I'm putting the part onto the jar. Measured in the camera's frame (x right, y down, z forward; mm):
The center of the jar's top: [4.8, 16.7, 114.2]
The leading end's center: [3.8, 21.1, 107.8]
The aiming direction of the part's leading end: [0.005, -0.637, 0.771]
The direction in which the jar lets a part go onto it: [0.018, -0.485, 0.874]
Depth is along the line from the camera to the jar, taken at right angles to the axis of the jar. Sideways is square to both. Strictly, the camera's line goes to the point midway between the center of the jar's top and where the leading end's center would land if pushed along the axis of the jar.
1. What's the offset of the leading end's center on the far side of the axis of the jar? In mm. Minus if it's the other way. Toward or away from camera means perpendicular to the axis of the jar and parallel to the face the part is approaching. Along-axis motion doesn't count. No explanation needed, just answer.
0.7
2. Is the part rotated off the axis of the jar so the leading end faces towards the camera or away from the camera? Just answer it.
towards
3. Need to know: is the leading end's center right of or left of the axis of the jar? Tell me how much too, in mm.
left, 0.8 mm
